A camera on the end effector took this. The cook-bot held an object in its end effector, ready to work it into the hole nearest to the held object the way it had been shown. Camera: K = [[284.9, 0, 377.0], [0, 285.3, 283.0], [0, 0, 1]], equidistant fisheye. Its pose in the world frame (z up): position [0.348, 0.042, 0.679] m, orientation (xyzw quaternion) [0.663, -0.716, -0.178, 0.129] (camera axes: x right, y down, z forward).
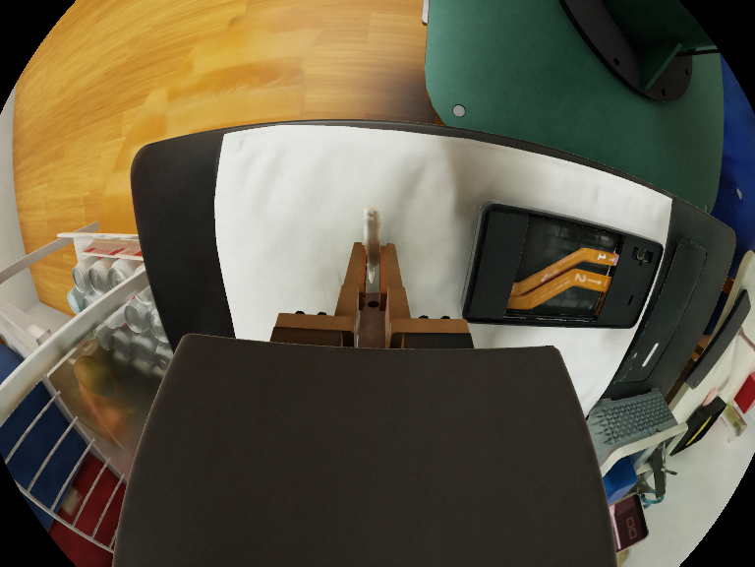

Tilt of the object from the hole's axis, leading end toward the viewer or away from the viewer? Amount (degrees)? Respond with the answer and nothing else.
Away, 7 deg
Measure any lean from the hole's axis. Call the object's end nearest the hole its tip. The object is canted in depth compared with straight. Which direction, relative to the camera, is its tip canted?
Away from the camera
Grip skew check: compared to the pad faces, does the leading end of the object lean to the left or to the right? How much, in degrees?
Right, 1 deg
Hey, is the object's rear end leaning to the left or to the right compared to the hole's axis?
Right
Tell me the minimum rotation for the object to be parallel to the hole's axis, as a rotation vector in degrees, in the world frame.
[-3, 6, 7]
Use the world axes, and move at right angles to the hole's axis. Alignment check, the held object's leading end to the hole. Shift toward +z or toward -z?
+z
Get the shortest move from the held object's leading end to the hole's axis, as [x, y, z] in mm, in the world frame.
[-3.9, -0.2, 8.3]
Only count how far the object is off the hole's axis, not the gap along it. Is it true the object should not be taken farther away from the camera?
Yes
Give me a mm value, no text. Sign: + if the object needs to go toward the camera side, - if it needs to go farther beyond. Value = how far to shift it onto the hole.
9.1
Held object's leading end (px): (371, 282)
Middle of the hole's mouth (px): (373, 304)
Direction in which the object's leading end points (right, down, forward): [-0.02, 0.56, 0.83]
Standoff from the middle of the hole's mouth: 9.1 mm
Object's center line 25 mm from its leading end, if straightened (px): (365, 252)
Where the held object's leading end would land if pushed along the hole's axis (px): (373, 292)
